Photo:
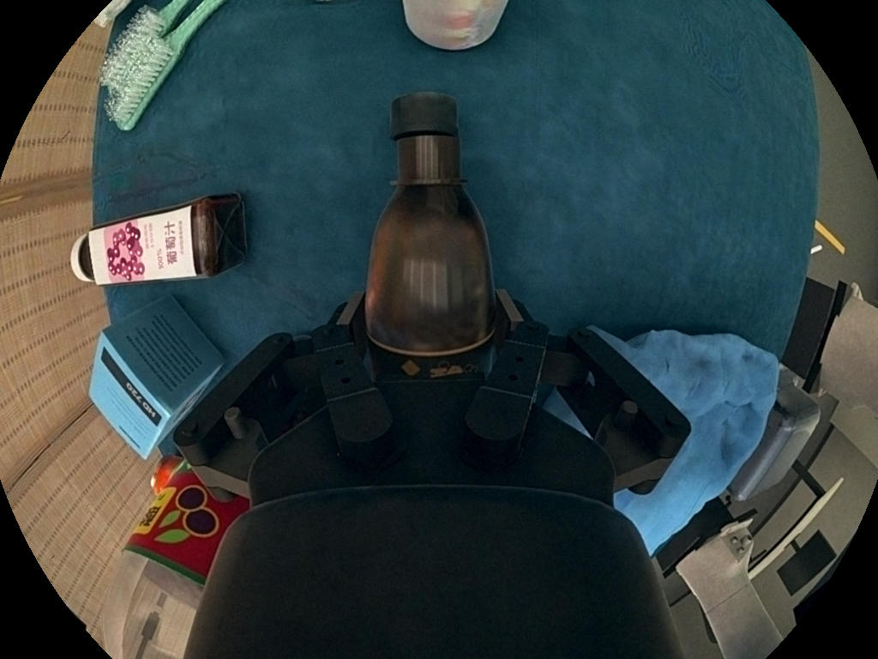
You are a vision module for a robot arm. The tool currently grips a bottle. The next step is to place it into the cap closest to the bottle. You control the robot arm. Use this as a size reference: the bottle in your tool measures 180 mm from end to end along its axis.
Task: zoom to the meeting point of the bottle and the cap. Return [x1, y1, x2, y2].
[300, 50, 620, 370]
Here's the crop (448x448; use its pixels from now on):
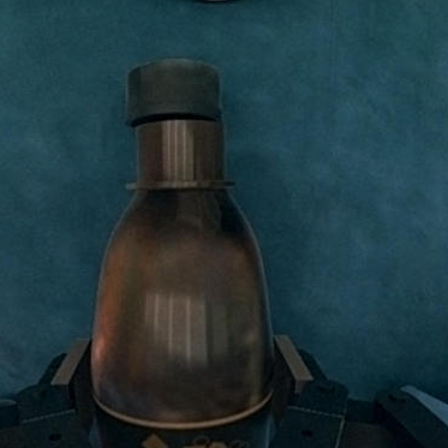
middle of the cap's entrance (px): x=173, y=122
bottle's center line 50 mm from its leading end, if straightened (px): x=183, y=294
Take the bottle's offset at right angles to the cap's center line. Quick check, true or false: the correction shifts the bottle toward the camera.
False
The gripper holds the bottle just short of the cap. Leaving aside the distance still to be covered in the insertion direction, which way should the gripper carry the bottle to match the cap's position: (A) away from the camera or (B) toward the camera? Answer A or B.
A
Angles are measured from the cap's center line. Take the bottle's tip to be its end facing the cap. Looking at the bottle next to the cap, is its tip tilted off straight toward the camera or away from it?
Its tip is tilted off toward the camera.
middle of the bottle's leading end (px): x=180, y=125
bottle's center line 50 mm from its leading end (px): x=182, y=291
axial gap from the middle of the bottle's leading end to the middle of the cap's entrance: 5 mm
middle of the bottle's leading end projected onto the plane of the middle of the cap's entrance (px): x=180, y=110
